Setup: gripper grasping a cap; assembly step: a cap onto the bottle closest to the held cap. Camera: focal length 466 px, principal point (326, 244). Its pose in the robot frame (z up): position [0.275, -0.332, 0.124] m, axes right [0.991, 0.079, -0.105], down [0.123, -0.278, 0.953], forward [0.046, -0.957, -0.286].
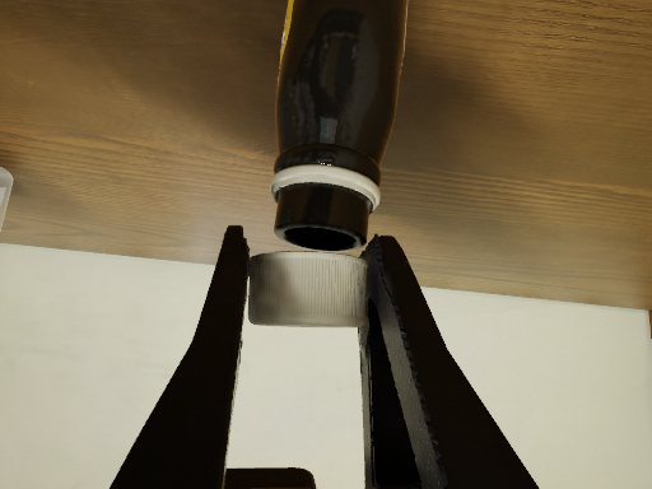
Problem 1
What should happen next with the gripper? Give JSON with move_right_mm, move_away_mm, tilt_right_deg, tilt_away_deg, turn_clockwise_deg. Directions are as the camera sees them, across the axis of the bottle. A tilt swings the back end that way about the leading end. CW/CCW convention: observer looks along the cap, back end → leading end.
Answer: {"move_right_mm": 2.2, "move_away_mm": 1.7, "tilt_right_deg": -5, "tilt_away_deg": -5, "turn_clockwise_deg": 0}
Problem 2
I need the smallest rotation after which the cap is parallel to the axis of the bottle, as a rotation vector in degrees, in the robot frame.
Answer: [-5, -5, 0]
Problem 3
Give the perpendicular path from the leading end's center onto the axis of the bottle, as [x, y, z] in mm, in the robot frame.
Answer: [2.3, -1.6, 0.0]
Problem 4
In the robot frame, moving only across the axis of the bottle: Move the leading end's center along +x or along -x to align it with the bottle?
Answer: +x
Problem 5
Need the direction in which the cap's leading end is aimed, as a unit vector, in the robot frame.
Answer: [-0.09, 0.09, -0.99]
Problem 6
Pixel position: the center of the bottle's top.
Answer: (319, 239)
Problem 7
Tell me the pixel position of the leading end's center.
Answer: (308, 261)
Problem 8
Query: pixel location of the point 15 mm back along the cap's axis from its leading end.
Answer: (306, 321)
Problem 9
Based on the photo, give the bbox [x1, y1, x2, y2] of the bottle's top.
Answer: [273, 223, 367, 253]
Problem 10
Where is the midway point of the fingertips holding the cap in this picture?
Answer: (310, 231)
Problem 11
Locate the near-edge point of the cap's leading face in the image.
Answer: (309, 250)
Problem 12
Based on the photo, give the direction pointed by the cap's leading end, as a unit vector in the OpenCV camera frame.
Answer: [0.02, -0.98, 0.19]
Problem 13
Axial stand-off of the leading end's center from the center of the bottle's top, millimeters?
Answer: 6.4 mm
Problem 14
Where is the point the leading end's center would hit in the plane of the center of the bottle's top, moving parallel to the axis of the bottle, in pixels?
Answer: (311, 237)
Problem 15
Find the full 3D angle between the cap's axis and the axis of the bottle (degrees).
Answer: 7 degrees
